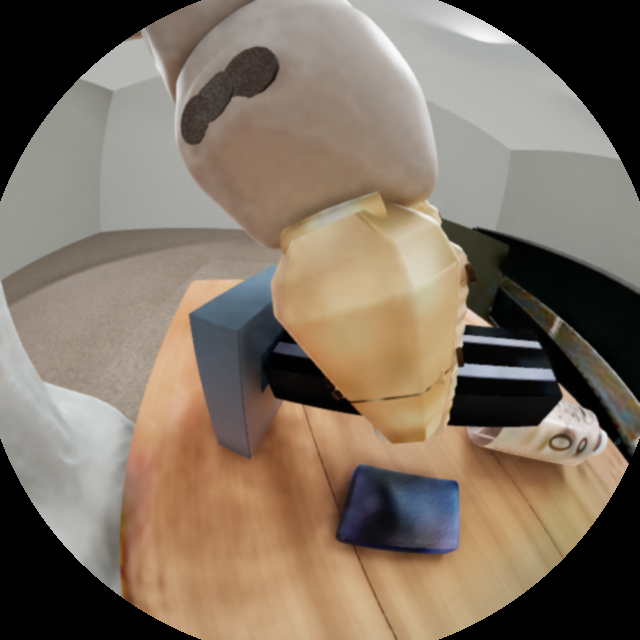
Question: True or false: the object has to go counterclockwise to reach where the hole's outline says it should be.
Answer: False.
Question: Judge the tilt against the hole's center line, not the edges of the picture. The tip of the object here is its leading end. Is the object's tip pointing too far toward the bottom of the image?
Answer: Yes
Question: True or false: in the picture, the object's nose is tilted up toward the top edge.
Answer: False
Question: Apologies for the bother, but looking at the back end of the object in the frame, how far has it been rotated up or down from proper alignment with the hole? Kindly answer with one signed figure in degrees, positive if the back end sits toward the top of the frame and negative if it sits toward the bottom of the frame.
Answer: +8°
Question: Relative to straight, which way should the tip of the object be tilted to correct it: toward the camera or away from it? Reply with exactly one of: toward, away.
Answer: toward
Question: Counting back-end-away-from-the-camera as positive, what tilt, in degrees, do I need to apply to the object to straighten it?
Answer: 10 degrees
